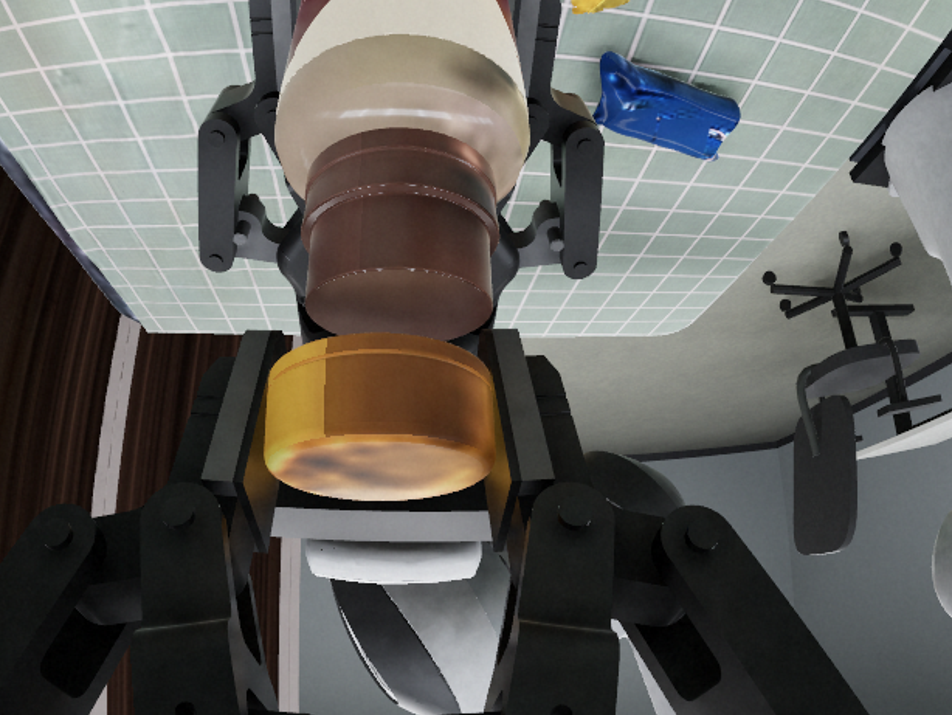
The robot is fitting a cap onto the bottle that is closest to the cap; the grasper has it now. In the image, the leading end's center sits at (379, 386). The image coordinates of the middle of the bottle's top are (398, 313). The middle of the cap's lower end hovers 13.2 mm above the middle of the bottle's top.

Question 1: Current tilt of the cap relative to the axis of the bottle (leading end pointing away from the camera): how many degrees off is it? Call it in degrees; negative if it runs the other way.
+8
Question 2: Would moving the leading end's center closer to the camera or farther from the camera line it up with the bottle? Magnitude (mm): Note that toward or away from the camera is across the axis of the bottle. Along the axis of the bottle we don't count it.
3 mm closer
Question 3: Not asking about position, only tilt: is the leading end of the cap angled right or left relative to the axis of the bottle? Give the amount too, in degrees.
1° left
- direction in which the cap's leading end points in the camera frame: [-0.02, -0.83, 0.56]
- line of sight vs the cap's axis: 65°
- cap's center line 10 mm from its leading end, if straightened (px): (379, 441)
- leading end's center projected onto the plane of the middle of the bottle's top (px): (381, 319)
